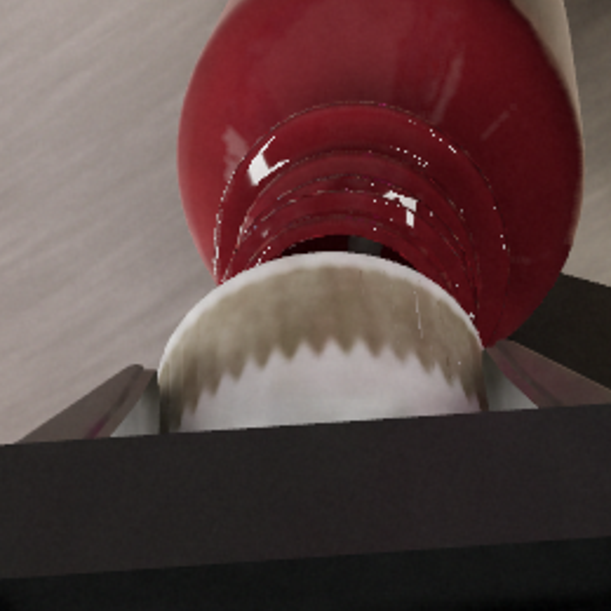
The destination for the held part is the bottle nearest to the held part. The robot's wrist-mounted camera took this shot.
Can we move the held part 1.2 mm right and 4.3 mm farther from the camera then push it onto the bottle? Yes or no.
No. Swing the held part's tail end 13.2 deg left and 17.1 deg closer to the camera, pivoting on its leading end. Then make that move, and push it straight on.
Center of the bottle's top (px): (343, 345)
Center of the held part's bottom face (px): (322, 388)
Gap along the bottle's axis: 17.3 mm
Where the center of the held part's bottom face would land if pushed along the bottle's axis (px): (340, 298)
